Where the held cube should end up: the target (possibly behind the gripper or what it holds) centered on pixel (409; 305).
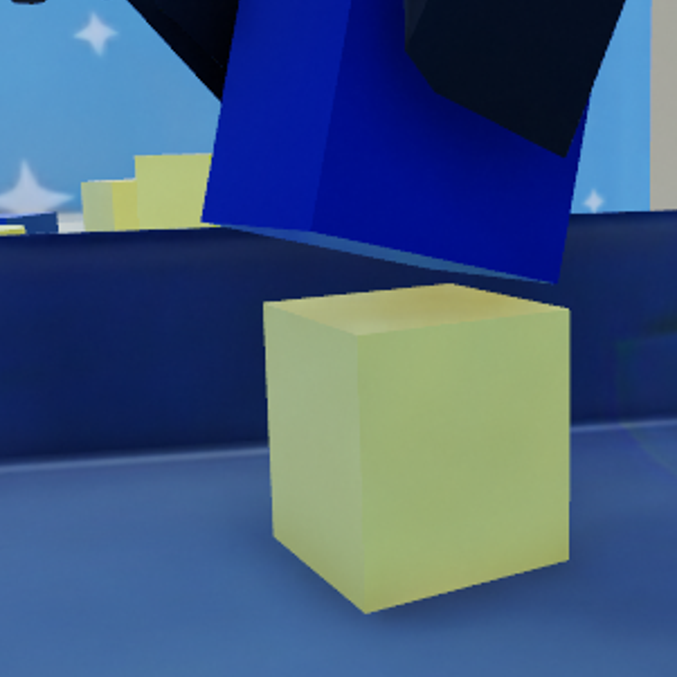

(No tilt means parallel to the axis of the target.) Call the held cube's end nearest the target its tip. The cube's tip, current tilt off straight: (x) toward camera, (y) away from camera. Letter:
x
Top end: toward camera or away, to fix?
toward
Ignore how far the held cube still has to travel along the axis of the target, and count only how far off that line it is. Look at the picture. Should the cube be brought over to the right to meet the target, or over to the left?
right
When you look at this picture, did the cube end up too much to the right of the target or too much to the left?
left
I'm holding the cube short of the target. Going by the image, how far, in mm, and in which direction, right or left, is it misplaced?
4 mm, left
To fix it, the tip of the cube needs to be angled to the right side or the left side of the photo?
It needs to be angled to the right side.
